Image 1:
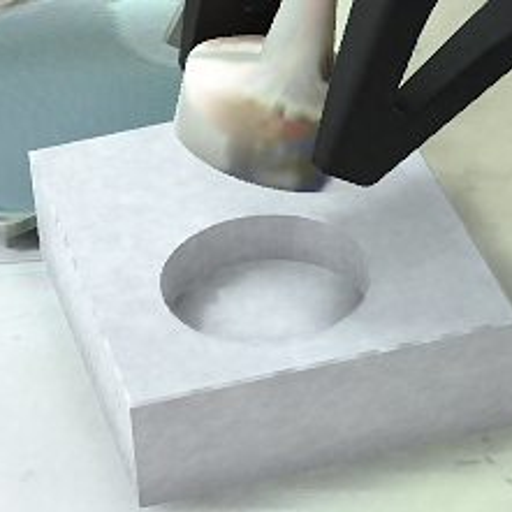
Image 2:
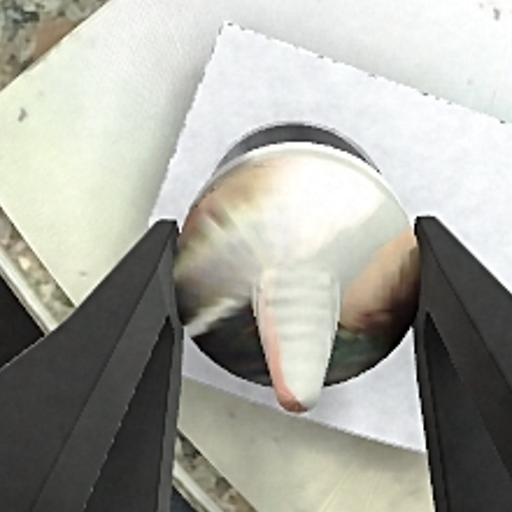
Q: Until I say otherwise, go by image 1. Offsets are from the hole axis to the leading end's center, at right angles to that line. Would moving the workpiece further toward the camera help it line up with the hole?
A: Yes
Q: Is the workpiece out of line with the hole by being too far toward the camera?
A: No
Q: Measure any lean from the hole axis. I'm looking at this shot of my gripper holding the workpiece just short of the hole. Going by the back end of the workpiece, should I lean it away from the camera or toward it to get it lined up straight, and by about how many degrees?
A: Toward the camera, 10°
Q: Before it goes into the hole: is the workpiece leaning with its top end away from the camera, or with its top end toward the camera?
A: away
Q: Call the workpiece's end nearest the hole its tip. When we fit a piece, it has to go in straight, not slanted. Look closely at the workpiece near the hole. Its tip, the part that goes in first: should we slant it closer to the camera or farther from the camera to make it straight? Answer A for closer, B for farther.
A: B
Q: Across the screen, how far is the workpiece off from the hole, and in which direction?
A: 3 mm to the right
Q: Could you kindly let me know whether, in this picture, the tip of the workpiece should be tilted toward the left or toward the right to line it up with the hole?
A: The tip should be tilted toward the right.
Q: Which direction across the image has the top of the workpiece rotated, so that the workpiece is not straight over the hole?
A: Right
